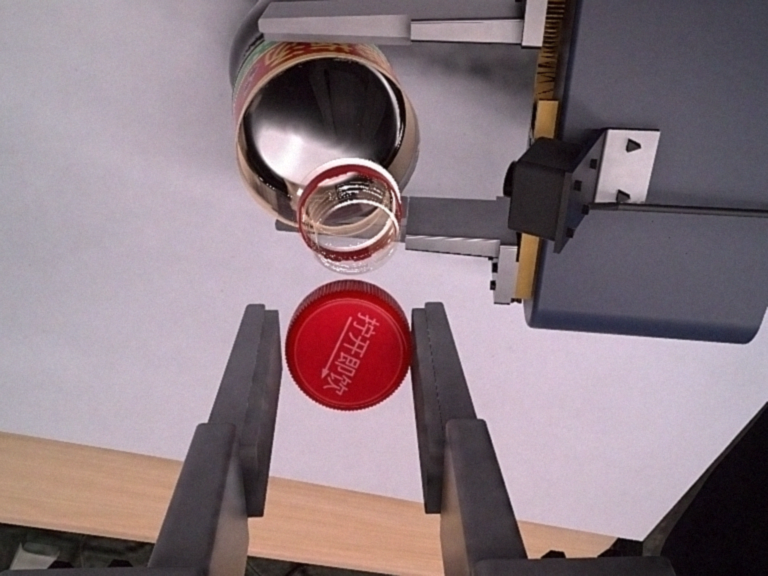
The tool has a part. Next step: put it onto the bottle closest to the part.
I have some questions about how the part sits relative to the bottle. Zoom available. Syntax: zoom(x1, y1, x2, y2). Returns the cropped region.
zoom(220, 140, 490, 410)
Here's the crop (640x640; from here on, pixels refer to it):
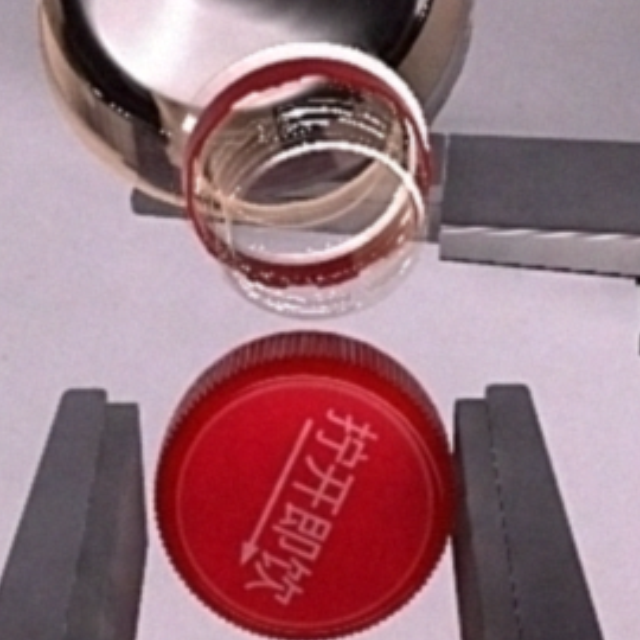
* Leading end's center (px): (306, 470)
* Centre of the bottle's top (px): (323, 233)
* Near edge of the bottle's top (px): (300, 141)
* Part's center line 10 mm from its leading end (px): (305, 498)
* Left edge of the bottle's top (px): (219, 261)
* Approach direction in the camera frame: [-0.19, -0.57, 0.80]
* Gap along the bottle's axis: 3.55 cm
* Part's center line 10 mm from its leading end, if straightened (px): (322, 533)
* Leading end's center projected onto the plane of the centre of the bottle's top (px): (261, 283)

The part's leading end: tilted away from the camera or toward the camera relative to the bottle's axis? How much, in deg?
Away, 24 degrees

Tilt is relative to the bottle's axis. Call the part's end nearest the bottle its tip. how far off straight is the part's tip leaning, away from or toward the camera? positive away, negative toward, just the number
+24°

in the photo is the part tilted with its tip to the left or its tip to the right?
right

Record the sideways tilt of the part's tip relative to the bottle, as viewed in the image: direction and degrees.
Right, 4°

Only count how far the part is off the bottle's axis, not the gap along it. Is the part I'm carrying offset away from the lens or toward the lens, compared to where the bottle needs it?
It's offset away from the lens.

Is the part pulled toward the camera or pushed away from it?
pushed
